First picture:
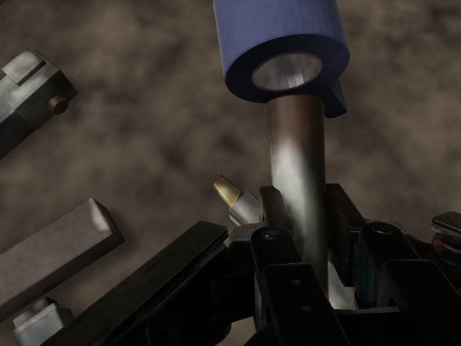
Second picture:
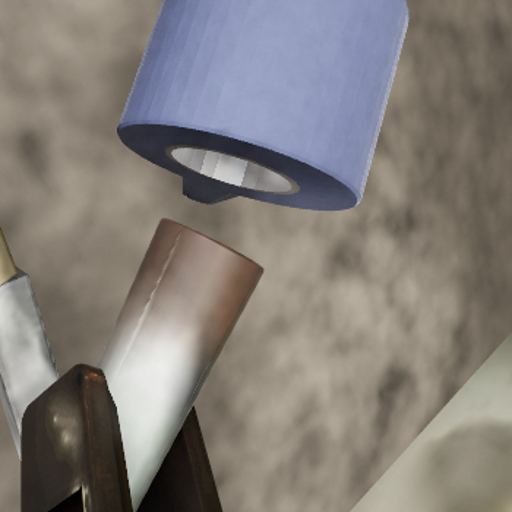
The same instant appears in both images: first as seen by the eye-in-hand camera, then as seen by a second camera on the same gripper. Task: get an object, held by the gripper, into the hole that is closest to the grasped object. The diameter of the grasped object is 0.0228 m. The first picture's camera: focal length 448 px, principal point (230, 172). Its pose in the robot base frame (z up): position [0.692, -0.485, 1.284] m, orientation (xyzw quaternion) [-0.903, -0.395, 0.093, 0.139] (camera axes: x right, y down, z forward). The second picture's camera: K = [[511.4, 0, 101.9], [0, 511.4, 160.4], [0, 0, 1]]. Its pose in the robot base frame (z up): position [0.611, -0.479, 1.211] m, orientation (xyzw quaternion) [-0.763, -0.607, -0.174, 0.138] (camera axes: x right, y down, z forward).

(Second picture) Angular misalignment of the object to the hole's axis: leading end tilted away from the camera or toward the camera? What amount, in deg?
Toward, 1°

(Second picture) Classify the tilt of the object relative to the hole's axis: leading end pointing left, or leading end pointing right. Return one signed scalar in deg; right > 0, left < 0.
+9

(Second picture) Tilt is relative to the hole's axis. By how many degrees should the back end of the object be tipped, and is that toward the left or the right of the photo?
9°, toward the right.

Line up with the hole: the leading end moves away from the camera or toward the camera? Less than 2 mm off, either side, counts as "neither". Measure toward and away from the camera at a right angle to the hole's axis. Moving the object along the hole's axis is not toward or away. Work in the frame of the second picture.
neither
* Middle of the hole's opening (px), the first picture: (286, 72)
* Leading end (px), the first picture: (293, 105)
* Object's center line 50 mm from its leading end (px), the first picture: (302, 235)
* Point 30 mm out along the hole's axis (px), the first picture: (300, 141)
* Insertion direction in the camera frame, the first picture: [-0.13, -0.93, 0.33]
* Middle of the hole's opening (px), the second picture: (229, 171)
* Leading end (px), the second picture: (212, 242)
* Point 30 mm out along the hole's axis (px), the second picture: (186, 310)
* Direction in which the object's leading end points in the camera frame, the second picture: [0.46, -0.88, 0.11]
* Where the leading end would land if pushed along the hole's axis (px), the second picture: (234, 170)
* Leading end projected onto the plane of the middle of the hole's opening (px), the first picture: (286, 70)
